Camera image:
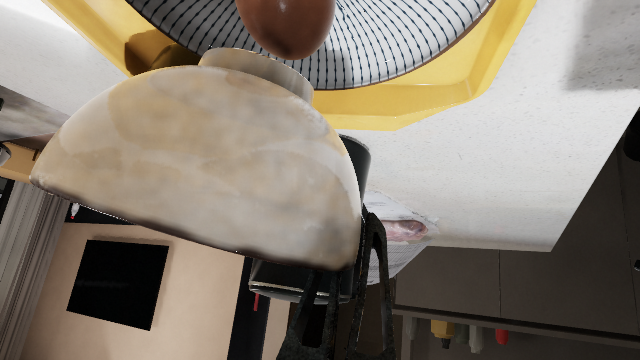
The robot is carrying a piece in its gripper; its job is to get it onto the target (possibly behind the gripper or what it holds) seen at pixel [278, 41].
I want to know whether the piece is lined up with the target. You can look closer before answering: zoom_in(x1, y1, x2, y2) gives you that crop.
zoom_in(100, 0, 390, 290)
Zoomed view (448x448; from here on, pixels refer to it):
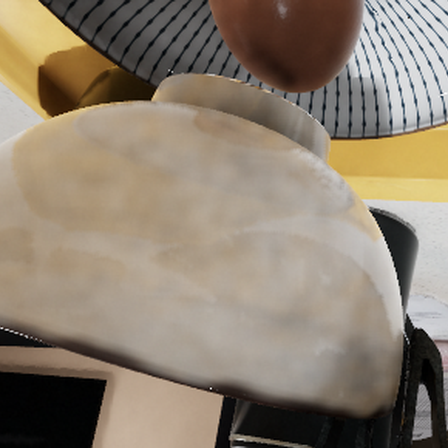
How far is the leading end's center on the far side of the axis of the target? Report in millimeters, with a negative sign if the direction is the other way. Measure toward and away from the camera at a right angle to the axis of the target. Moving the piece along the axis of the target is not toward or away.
4.7
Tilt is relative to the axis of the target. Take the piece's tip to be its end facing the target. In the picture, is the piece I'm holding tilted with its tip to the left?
No
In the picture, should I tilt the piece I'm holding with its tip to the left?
Yes
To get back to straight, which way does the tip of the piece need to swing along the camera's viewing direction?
Away from the camera
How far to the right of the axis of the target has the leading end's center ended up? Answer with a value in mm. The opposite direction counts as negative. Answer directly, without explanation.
-4.9
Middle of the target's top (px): (276, 63)
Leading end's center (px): (247, 117)
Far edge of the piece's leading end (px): (245, 143)
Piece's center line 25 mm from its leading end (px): (222, 205)
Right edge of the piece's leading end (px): (331, 143)
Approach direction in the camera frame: [0.12, -0.95, 0.29]
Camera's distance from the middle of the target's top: 16.3 cm
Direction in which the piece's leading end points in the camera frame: [0.24, -0.96, 0.11]
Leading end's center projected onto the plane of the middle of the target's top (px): (256, 69)
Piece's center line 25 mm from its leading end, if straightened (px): (231, 202)
